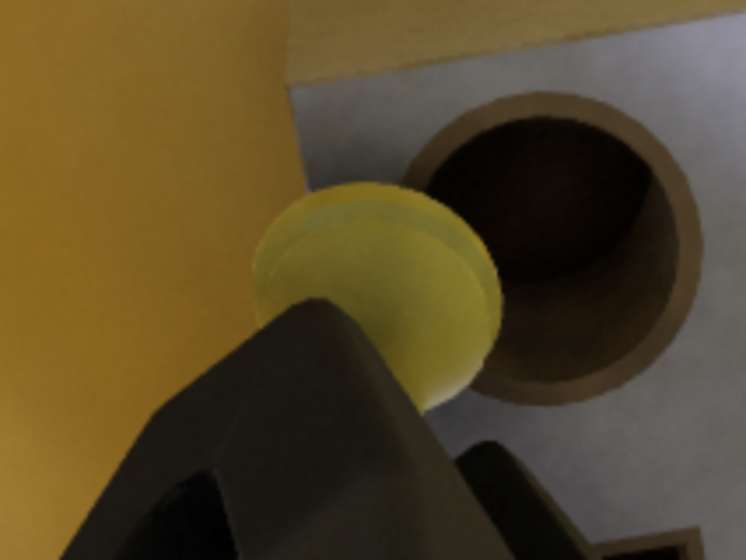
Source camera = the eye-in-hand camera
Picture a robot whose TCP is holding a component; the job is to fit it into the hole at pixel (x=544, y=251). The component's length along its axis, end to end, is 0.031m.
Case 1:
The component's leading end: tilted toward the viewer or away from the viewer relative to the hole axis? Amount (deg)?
Toward, 19°

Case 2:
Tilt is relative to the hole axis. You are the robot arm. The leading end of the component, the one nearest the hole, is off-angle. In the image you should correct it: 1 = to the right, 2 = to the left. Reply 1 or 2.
2

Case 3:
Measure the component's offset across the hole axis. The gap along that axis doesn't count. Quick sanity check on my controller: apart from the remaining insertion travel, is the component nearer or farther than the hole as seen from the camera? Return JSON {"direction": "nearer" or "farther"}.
{"direction": "nearer"}

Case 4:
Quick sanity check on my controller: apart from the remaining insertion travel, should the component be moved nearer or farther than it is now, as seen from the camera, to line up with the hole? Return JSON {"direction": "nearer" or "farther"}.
{"direction": "farther"}

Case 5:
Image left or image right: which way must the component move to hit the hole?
Image right

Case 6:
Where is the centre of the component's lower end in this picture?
(377, 283)

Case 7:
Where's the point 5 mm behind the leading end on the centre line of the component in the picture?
(370, 335)

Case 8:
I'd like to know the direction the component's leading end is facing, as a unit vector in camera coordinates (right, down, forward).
[0.06, -0.61, 0.79]

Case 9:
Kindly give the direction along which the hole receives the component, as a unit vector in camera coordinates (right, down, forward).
[-0.04, -0.32, 0.95]

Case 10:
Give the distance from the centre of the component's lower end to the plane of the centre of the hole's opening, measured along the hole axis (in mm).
7.6 mm

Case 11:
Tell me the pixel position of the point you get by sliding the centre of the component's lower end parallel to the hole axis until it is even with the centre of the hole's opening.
(377, 241)

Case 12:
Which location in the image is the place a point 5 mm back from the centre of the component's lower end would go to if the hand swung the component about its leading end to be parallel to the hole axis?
(378, 313)
